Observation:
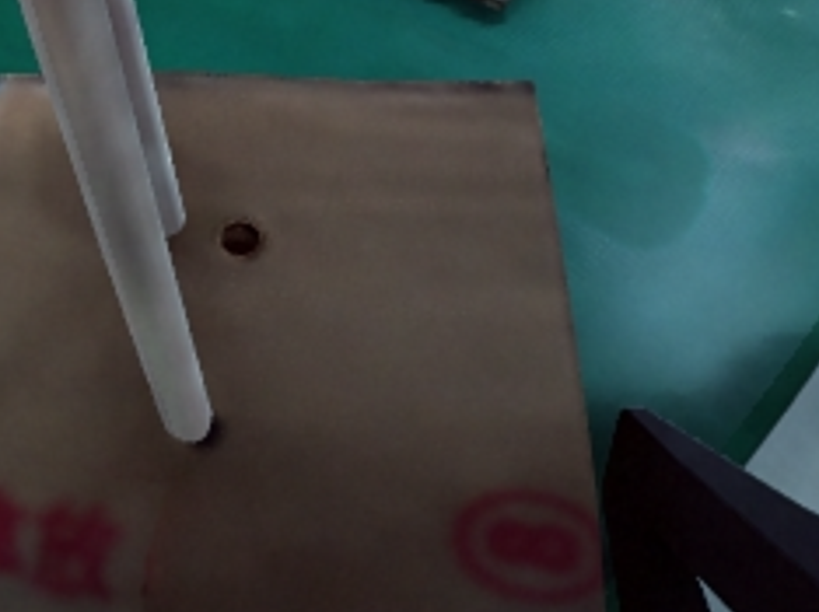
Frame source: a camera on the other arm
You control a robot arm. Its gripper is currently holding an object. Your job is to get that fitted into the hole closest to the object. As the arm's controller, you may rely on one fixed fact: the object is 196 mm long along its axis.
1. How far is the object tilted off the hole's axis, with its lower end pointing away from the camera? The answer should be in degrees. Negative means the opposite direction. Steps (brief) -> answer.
Lower end at (164, 223)
30 mm back along its center line: (114, 36)
If it were straight, that would be at (137, 26)
The difference has a component of 6.7 px closer to the camera
At about 7.58 px/mm, that's 6.7 / 7.58 = 0.9 mm
Its upper end leans asin(0.9 / 30) = 2° that way, so its lower end points farther from the camera
Final answer: 2
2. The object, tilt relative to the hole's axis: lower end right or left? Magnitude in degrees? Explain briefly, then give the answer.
Lower end at (164, 223)
30 mm back along its center line: (114, 36)
If it were straight, that would be at (137, 26)
The difference has a component of 23.2 px left
At about 11.13 px/mm, that's 23.2 / 11.13 = 2.1 mm
Its upper end leans asin(2.1 / 30) = 4° that way, so its lower end points right
Final answer: 4° right
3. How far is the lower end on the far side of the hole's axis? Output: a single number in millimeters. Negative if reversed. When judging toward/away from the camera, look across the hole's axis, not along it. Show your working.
Lower end at (164, 223), hole at (239, 238)
Gap along the axis ≈ 0.6 mm
Pushed straight in, it lands at (165, 227)
Its miss has a component of 18.4 px farther from the camera
Scale that way ≈ 7.27 px/mm
Offset = 18.4 / 7.27 = 2.5 mm
Final answer: 2.5
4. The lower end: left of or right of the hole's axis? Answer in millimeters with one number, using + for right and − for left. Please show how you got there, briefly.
Lower end at (164, 223), hole at (239, 238)
Gap along the axis ≈ 0.6 mm
Pushed straight in, it lands at (165, 227)
Its miss has a component of 73.4 px left
Scale that way ≈ 8.96 px/mm
Offset = 73.4 / 8.96 = 8.2 mm
Final answer: -8.2
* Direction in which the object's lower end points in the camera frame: [0.08, 0.60, 0.79]
